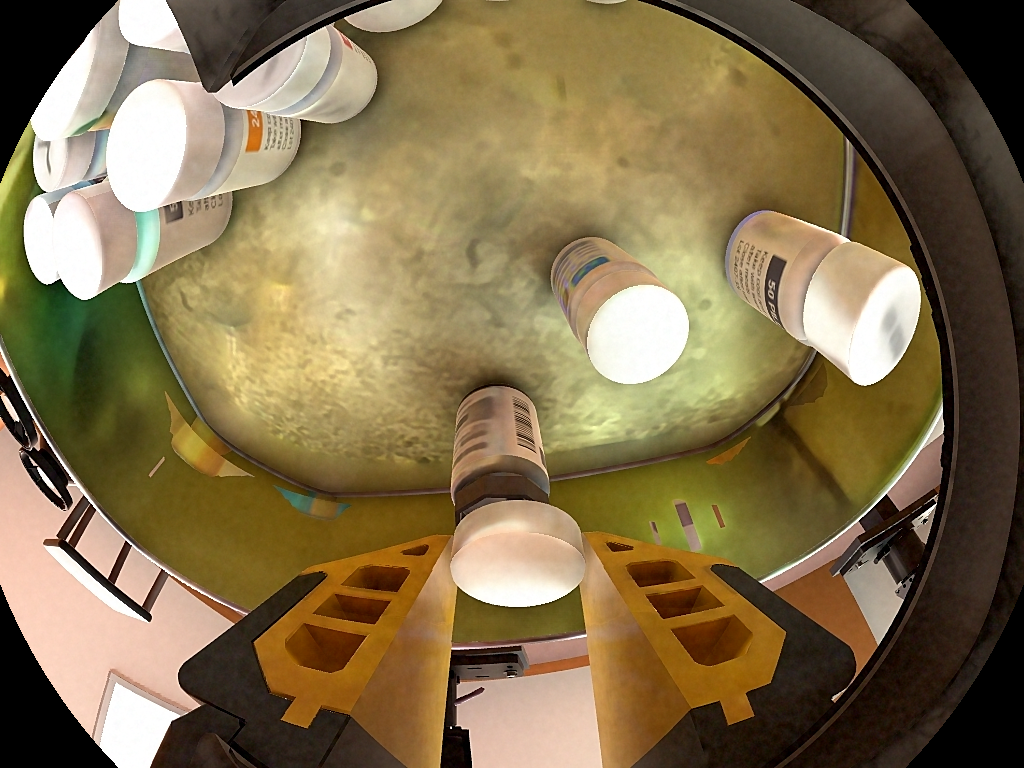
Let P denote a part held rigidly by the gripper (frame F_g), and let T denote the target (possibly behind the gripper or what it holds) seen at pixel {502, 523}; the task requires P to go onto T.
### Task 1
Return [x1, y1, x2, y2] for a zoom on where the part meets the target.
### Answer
[390, 460, 590, 660]
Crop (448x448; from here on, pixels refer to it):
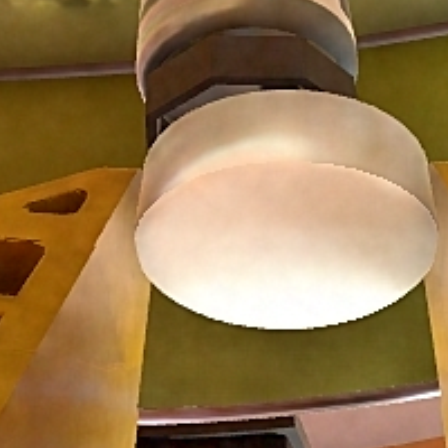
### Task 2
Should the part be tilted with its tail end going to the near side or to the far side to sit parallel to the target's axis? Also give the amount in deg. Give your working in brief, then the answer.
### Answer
If it were straight, the part would be seen about 57° from end-on
It's seen about 51° from end-on
Its tail end leans 57 - 51 = 6° to the near side, so its leading end points to the far side
So: 6 degrees to the far side
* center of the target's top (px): [250, 143]
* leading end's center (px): [285, 185]
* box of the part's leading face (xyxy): [144, 86, 427, 262]
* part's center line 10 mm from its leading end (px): [286, 254]
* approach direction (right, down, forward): [-0.06, -0.54, 0.84]
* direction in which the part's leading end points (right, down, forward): [0.00, -0.46, 0.89]
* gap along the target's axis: 7.9 mm
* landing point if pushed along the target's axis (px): [281, 132]
